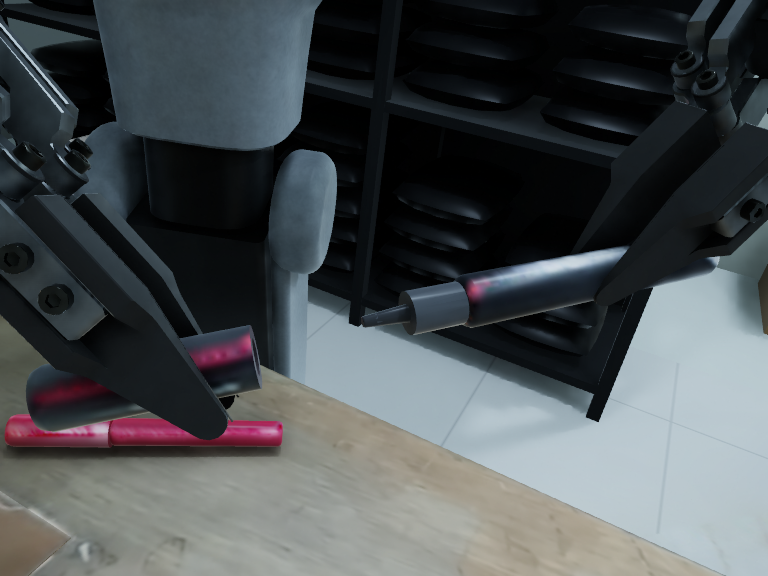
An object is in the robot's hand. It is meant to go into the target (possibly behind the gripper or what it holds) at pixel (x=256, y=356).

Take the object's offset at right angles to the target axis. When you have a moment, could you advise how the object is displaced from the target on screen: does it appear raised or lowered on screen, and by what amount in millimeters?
Raised, 3.2 mm

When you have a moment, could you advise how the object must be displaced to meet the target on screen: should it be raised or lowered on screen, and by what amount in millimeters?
Lowered, 3.2 mm

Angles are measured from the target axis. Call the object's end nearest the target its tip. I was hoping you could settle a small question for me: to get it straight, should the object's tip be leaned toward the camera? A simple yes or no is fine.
No

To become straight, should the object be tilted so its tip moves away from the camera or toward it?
It should be tilted so its tip moves away from the camera.
